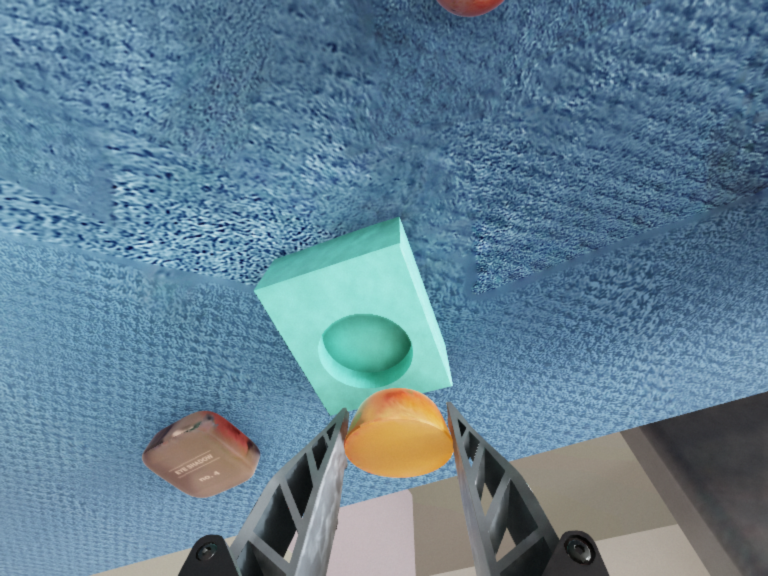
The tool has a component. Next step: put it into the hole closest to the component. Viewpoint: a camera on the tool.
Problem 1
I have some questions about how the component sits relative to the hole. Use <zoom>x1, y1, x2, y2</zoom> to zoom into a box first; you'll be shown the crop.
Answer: <zoom>240, 160, 540, 460</zoom>
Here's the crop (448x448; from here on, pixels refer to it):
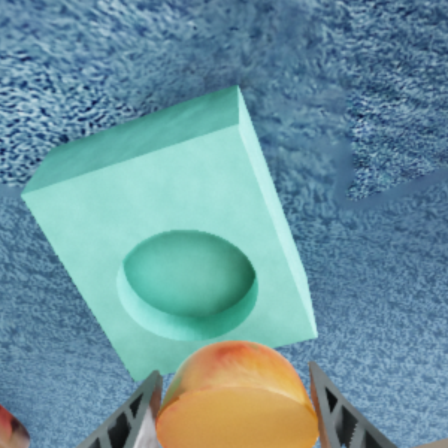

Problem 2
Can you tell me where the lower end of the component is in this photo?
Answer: [236, 375]

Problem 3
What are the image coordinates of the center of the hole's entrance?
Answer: [187, 288]

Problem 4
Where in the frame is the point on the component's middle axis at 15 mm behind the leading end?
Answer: [236, 428]

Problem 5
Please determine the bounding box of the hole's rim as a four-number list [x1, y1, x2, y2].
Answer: [116, 230, 257, 340]

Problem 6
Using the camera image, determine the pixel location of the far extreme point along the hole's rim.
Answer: [186, 341]

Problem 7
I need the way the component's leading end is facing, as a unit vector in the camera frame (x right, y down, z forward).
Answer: [0.02, -0.60, 0.80]

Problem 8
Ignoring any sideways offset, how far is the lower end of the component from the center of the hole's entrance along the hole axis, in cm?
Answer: 1.3 cm

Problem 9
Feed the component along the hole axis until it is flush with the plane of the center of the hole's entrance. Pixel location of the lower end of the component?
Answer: [235, 338]

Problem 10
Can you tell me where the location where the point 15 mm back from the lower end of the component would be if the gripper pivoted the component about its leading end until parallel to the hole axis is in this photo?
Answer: [236, 423]

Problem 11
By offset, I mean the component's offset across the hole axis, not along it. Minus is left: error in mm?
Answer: 14 mm

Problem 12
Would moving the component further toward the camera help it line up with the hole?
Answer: Yes

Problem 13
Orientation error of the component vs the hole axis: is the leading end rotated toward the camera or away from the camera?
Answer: toward

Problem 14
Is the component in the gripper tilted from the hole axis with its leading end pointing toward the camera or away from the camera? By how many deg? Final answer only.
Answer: toward, 7 degrees

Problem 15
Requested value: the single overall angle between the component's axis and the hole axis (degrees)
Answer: 7 degrees
